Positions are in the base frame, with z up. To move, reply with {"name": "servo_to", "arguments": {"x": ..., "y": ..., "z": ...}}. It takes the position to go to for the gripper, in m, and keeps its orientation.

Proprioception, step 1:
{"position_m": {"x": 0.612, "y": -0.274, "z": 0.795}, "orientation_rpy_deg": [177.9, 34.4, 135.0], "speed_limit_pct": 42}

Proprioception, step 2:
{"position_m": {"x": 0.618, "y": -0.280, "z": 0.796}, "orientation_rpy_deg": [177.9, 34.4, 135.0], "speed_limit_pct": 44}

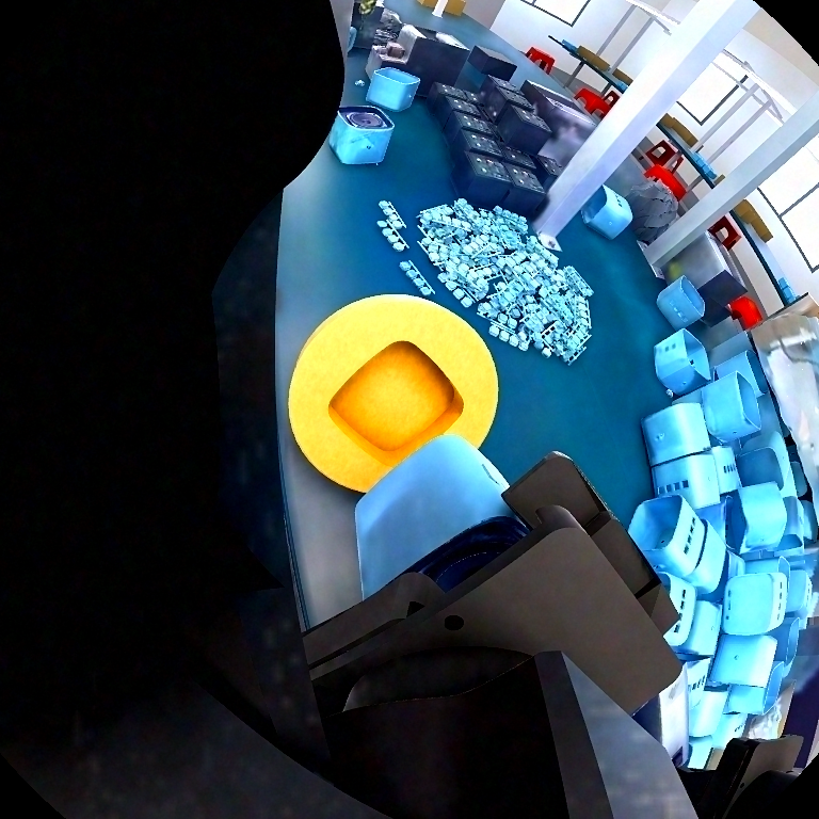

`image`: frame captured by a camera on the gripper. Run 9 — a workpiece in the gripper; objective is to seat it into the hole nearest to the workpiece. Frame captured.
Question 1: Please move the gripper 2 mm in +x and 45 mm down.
{"name": "servo_to", "arguments": {"x": 0.620, "y": -0.280, "z": 0.751}}
